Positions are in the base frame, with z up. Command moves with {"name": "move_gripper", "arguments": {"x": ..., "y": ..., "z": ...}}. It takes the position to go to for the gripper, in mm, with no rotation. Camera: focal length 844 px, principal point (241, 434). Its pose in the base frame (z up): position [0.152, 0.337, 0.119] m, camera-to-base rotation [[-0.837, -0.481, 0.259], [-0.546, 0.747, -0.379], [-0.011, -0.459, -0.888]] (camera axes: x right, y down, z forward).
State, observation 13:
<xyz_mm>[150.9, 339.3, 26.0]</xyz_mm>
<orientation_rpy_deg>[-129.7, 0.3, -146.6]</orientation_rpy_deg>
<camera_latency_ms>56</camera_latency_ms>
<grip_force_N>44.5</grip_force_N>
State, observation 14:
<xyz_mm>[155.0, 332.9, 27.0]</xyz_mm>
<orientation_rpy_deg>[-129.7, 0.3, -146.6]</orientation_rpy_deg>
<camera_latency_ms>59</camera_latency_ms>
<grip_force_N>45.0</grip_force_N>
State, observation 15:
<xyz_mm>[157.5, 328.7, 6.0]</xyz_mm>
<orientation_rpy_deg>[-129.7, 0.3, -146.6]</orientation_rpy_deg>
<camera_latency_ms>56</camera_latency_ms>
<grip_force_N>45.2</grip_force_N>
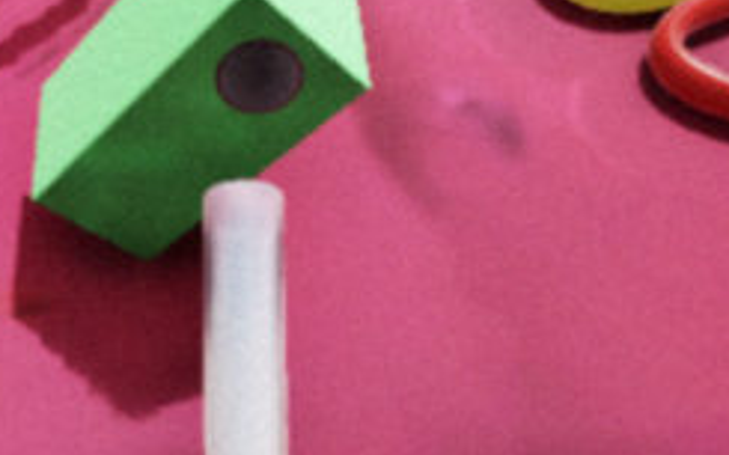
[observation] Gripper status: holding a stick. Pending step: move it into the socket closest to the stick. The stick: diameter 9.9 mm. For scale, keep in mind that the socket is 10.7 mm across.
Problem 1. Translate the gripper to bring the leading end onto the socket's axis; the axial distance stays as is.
{"name": "move_gripper", "arguments": {"x": 155.0, "y": 326.9, "z": 6.1}}
